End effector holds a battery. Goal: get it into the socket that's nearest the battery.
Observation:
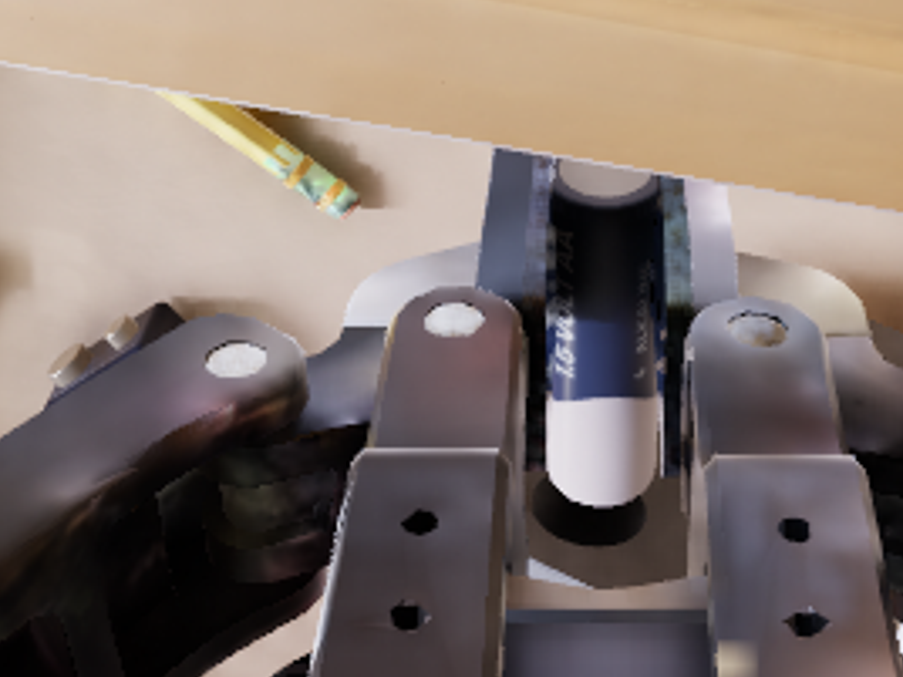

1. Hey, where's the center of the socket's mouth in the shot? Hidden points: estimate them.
[588, 506]
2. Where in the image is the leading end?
[601, 473]
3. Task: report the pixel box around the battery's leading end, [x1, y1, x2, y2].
[549, 434, 654, 513]
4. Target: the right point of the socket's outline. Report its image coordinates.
[646, 517]
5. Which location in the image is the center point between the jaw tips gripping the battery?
[605, 194]
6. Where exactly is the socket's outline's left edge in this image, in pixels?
[530, 495]
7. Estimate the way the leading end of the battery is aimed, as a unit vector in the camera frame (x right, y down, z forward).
[-0.01, 0.75, 0.66]
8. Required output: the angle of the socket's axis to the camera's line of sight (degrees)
50°
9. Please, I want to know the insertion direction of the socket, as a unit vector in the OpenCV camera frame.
[-0.14, 0.83, 0.53]
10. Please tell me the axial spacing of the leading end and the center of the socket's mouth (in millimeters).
11 mm
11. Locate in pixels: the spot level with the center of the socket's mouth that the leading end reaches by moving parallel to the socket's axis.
[589, 536]
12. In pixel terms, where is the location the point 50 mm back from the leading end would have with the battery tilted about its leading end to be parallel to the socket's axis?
[665, 138]
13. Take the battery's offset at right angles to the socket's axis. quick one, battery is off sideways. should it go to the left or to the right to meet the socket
to the left
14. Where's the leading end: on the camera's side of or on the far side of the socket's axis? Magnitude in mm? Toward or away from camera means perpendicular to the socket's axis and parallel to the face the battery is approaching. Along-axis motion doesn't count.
Camera's side, 6 mm
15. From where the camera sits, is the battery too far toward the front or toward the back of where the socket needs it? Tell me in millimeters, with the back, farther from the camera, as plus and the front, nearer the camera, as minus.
-6 mm
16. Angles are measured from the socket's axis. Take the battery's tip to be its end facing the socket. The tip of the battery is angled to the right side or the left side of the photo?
It is angled to the right side.
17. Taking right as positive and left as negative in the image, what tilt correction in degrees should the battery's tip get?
-7°
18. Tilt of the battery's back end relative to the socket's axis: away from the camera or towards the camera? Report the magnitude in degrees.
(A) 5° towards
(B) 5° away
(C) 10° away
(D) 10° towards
D
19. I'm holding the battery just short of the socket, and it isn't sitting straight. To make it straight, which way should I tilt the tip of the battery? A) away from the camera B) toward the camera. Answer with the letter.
B
